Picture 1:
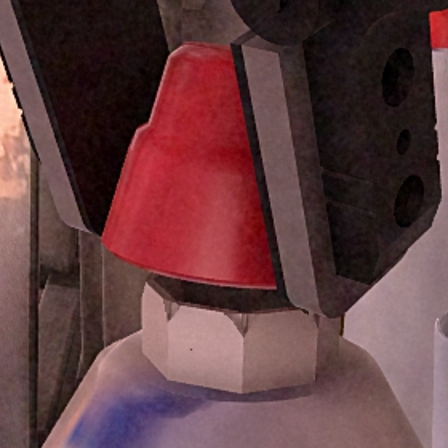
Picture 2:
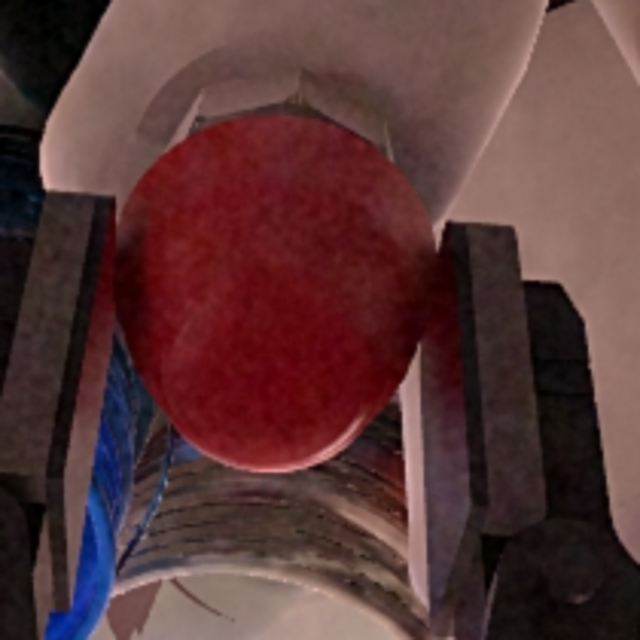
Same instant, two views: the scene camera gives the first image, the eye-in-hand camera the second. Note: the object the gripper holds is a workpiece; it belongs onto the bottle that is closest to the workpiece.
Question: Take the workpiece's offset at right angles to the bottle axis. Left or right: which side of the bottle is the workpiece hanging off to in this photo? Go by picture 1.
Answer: left
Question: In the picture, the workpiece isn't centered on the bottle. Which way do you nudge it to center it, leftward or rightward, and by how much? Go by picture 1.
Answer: Rightward, 2 mm
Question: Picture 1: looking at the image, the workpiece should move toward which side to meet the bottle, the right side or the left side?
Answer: the right side
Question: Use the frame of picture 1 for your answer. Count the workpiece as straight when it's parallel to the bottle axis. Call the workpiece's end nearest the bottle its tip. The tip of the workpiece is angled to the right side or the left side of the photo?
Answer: It is angled to the left side.
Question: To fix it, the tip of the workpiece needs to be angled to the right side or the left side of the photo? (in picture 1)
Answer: It needs to be angled to the right side.
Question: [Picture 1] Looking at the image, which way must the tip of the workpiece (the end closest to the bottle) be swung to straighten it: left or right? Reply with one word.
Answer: right
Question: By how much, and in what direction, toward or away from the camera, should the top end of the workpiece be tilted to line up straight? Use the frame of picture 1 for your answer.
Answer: 4° toward the camera
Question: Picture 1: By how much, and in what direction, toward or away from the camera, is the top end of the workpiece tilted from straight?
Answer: 4° away from the camera
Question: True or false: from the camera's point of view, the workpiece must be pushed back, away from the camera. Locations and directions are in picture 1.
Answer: True
